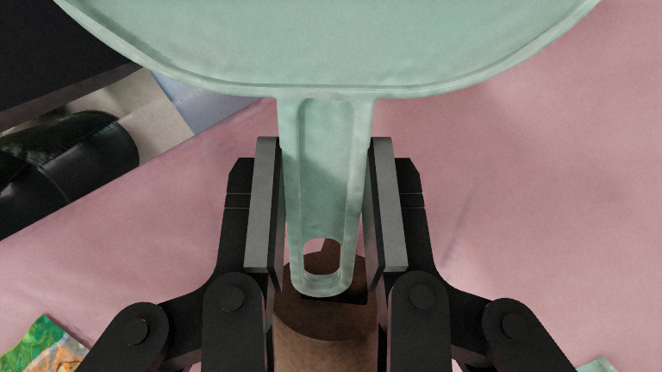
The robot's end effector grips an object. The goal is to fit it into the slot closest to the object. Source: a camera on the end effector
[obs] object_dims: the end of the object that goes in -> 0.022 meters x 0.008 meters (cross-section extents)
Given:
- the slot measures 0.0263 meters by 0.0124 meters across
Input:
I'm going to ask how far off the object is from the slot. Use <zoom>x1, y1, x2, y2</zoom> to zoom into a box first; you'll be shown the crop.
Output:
<zoom>140, 0, 500, 360</zoom>
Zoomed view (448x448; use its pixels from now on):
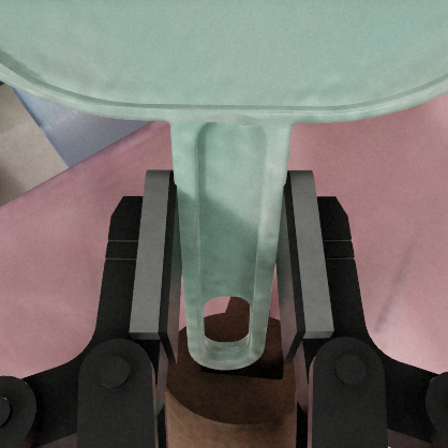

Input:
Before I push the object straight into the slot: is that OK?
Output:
No. Swing the object's tail end 10° away from the camera, pivoting on its leading end. Roll it 8° clockwise, as seen from its tail end. Shift the object 4.3 mm right and 2.1 mm away from the camera. Then slide it straight in.

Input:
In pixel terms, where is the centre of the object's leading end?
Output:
(225, 360)

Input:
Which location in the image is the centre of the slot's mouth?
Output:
(240, 360)

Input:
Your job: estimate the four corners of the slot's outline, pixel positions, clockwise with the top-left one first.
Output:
(200, 342), (284, 350), (283, 380), (193, 370)

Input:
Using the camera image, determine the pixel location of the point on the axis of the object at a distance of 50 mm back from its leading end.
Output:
(228, 228)

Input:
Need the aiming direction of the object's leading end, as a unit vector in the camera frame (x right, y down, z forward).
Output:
[-0.03, 0.77, 0.63]

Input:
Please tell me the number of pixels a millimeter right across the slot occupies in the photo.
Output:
3.3

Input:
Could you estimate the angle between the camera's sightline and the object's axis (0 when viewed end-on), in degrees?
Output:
36°

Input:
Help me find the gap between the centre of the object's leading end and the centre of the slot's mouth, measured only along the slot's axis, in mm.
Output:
1.8 mm

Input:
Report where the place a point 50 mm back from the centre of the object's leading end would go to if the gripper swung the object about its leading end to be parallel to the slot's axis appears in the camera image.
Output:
(229, 209)

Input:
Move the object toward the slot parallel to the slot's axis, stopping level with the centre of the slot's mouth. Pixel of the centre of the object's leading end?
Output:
(225, 365)

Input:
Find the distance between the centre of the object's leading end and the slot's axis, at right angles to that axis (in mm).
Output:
4.8 mm
